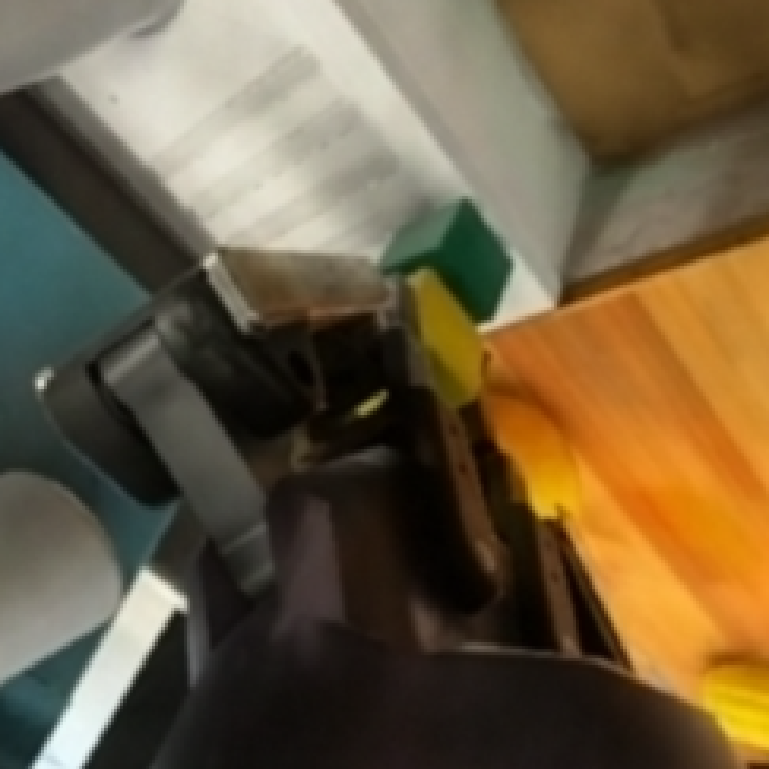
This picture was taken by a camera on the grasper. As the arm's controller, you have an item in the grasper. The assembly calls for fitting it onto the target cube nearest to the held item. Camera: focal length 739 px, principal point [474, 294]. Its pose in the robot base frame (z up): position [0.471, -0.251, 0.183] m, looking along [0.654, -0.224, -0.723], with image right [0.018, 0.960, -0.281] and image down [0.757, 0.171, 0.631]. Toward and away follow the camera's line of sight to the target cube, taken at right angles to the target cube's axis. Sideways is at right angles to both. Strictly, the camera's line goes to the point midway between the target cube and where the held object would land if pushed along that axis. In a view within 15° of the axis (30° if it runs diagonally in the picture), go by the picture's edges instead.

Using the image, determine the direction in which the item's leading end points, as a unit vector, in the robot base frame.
[0.16, -0.20, -0.97]

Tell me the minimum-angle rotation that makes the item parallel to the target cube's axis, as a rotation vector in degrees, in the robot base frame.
[12, 10, 0]

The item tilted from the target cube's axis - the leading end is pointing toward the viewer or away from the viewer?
away

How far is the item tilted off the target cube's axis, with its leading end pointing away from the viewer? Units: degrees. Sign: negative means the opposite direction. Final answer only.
13

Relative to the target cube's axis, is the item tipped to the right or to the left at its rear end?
right

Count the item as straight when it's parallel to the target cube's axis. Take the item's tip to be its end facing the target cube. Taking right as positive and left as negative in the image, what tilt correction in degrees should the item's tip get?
7°
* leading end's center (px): [416, 324]
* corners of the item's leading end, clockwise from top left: [345, 310], [429, 263], [487, 339], [405, 380]
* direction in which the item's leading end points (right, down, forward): [0.08, -0.52, 0.85]
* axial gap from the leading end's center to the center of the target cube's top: 11 mm
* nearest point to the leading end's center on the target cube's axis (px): [417, 325]
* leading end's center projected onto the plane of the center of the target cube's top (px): [428, 300]
